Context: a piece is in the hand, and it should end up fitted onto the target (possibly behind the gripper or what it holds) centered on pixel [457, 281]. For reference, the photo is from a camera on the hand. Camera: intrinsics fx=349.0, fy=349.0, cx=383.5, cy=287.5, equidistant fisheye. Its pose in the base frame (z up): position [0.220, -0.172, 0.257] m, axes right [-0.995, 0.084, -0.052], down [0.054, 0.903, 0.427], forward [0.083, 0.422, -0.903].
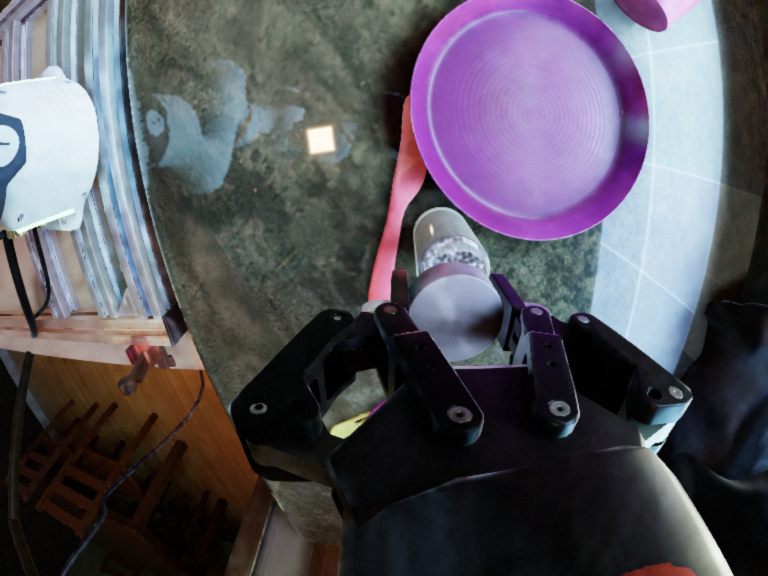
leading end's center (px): (450, 305)
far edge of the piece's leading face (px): (461, 342)
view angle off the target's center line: 26°
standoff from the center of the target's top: 26 mm
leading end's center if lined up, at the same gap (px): (464, 304)
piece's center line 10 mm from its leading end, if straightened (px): (453, 316)
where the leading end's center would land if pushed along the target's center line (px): (444, 282)
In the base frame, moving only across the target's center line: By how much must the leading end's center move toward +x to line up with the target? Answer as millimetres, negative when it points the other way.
-7
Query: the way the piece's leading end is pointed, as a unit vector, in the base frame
[0.03, 0.01, -1.00]
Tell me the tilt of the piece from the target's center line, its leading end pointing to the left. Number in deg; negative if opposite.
+2
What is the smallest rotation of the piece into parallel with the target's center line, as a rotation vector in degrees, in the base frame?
[-1, 2, 0]
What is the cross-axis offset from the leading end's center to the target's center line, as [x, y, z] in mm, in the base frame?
[-6.6, -0.2, 0.0]
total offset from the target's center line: 7 mm
